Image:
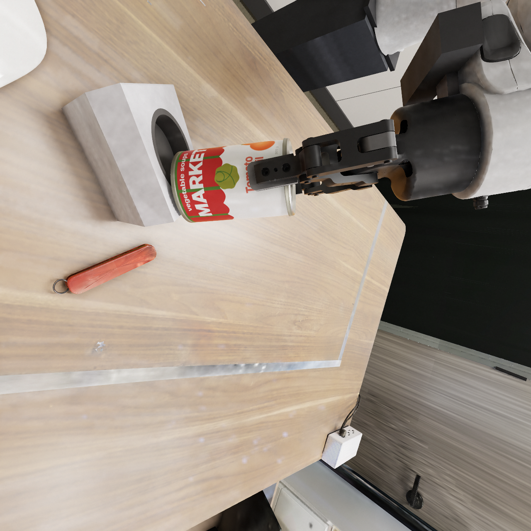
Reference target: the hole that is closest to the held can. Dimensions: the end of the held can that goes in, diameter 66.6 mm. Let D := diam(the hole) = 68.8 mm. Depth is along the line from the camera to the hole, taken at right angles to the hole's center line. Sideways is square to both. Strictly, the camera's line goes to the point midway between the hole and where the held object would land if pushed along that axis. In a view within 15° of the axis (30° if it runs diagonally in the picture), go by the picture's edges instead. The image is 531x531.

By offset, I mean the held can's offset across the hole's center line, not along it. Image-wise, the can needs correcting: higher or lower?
Higher
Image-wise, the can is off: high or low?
Low
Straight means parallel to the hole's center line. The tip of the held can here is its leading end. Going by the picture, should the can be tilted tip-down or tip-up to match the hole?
tip-down
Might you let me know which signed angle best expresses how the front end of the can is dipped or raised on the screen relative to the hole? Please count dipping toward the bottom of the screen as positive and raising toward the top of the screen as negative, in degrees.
-5°
